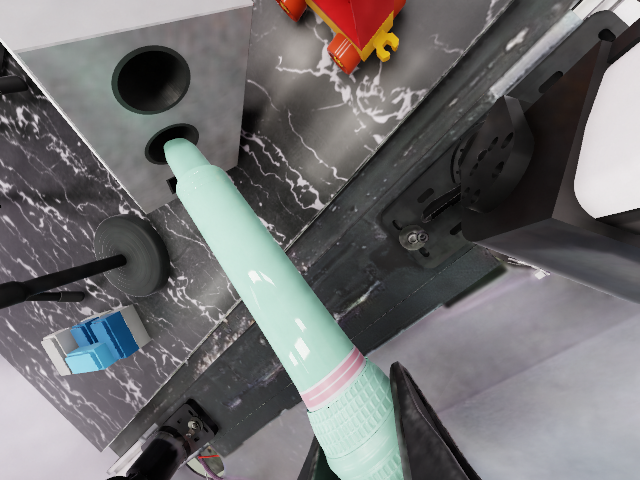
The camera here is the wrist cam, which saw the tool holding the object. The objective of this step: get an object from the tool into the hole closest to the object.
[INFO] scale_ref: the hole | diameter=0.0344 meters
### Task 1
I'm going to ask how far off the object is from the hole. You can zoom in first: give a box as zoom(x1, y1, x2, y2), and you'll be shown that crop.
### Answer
zoom(100, 90, 300, 290)
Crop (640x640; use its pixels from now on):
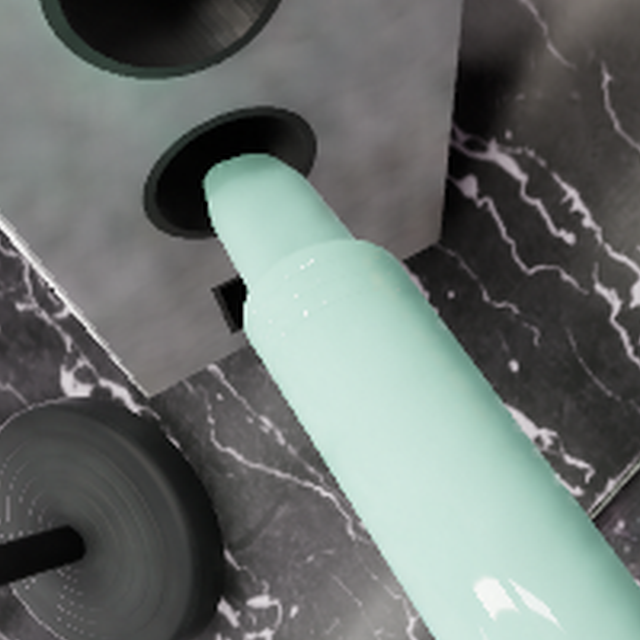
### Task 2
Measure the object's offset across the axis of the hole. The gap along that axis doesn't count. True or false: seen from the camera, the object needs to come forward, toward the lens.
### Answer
False
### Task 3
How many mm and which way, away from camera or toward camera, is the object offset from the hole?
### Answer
6.8 mm toward the camera.
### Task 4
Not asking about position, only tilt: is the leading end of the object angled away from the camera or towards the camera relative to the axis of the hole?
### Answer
Away
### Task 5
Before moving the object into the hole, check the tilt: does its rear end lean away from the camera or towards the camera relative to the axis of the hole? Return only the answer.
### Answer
Towards
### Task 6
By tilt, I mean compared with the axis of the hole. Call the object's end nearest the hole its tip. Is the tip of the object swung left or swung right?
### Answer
It's swung right.
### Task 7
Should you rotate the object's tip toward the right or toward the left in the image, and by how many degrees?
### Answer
Toward the left, 5°
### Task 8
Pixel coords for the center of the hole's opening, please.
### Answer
[235, 176]
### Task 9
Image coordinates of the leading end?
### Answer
[245, 181]
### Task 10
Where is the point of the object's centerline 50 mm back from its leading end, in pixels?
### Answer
[362, 352]
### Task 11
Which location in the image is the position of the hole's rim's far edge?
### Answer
[265, 211]
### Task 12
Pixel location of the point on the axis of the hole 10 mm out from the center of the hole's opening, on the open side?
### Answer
[265, 212]
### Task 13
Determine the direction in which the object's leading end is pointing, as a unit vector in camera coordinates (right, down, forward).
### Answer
[-0.60, -0.76, 0.25]
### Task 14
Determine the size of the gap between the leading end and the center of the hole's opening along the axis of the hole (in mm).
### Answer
6.2 mm
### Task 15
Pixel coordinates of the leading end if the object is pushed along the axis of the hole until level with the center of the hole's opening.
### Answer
[226, 158]
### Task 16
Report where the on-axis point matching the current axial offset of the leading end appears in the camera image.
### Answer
[254, 198]
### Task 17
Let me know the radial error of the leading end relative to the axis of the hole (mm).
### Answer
6.8 mm
